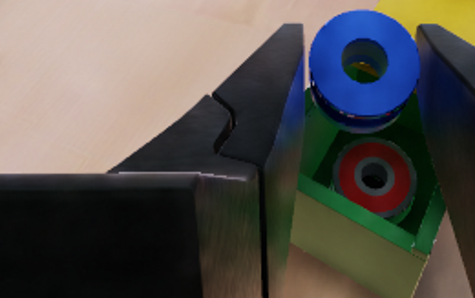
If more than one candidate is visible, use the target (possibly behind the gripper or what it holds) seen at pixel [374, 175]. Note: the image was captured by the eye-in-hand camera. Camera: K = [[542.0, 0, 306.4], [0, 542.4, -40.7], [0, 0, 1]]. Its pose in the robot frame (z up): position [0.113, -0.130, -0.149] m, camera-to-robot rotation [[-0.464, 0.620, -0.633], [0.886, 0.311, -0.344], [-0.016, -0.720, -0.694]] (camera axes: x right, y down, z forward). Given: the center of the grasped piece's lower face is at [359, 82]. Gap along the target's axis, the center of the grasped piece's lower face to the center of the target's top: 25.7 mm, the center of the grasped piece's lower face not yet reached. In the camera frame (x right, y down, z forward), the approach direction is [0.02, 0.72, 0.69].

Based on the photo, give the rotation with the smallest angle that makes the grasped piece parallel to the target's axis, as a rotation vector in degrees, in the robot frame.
[8, -15, 0]
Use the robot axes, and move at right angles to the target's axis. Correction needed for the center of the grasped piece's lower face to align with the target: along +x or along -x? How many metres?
+x, 0.005 m
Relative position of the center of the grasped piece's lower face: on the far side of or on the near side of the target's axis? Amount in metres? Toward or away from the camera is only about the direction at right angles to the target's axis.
Far side, 0.007 m
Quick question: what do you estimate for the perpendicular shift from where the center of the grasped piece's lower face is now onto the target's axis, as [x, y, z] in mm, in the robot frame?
[4.7, 7.2, 0.0]
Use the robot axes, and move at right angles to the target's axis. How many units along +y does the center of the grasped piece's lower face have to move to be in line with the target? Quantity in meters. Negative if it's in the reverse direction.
0.007
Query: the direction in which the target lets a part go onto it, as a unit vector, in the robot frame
[0.00, 0.00, -1.00]
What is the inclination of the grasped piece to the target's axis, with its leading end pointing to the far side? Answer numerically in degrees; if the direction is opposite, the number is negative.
17
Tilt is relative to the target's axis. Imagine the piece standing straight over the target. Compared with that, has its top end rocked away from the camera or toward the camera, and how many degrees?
Toward the camera, 17 degrees.
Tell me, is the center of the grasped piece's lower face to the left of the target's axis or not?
Yes
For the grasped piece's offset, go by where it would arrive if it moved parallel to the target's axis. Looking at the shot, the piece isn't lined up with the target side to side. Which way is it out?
Left
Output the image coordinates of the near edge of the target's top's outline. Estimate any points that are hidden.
[369, 219]
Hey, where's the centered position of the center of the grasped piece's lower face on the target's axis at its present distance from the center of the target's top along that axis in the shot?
[383, 116]
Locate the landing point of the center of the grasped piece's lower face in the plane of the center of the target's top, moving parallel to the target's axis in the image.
[353, 144]
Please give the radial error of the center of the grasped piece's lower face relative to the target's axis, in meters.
0.009 m
